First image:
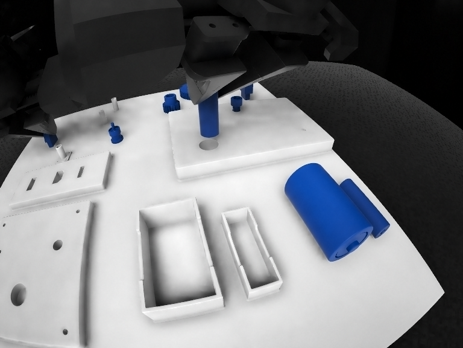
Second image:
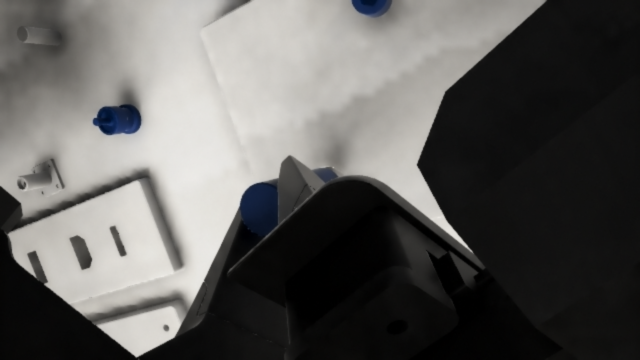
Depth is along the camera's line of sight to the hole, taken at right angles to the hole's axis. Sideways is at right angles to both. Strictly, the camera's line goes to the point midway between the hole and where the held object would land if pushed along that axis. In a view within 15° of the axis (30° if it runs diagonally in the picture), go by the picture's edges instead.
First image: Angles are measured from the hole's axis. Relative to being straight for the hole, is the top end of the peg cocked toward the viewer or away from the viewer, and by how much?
Away from the viewer, 4°
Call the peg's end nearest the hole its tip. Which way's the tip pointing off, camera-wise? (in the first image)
Toward the camera.
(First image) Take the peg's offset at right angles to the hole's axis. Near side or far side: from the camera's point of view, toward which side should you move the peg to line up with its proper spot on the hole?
Near side
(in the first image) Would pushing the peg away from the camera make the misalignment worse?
Yes
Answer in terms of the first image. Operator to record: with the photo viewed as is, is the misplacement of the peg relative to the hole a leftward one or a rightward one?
Rightward
